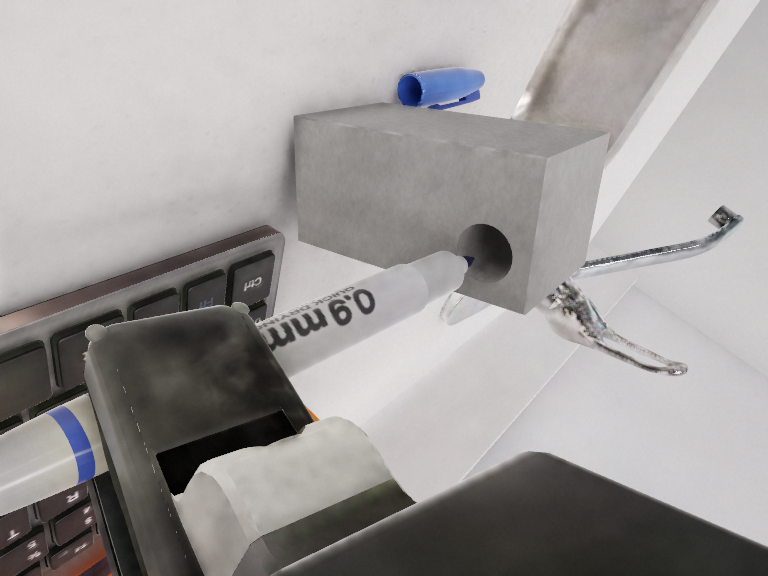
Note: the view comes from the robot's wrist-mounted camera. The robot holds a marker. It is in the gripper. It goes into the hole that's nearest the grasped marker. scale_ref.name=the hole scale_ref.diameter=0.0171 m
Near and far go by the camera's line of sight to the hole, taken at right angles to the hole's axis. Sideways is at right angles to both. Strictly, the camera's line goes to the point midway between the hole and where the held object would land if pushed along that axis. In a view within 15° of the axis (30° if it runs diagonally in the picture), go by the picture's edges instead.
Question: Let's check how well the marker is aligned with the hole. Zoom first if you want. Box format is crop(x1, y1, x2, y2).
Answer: crop(310, 140, 530, 360)
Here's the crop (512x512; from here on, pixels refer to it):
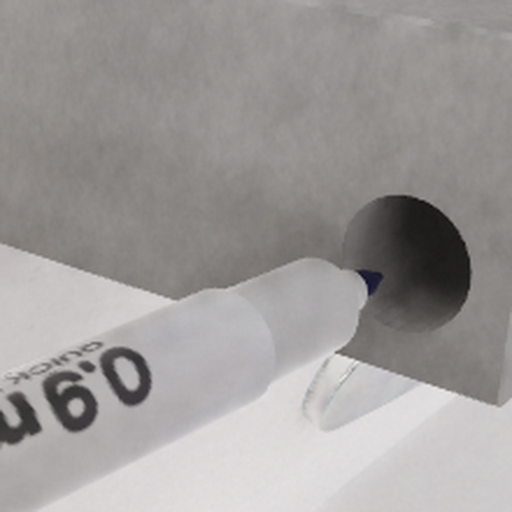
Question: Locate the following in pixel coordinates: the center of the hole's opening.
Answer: (404, 264)
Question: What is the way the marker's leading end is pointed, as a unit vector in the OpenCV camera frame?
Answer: [0.62, -0.27, 0.74]
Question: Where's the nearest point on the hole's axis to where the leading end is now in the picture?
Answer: (370, 285)
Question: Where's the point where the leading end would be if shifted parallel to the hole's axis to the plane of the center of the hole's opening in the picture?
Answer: (414, 255)
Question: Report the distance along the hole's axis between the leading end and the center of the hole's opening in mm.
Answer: 8.1 mm
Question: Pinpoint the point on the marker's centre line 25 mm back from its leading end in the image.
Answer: (254, 334)
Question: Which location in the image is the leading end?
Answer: (380, 275)
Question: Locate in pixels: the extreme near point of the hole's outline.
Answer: (459, 232)
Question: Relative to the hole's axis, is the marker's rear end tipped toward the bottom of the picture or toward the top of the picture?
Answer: Up
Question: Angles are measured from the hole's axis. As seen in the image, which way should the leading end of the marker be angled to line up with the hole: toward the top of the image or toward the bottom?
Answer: top
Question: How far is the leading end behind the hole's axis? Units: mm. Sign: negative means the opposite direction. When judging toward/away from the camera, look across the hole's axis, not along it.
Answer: -1.8
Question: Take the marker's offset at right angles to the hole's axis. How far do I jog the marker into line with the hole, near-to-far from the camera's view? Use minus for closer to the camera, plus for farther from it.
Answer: +1.8 mm
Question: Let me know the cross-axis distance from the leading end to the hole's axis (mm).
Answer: 1.8
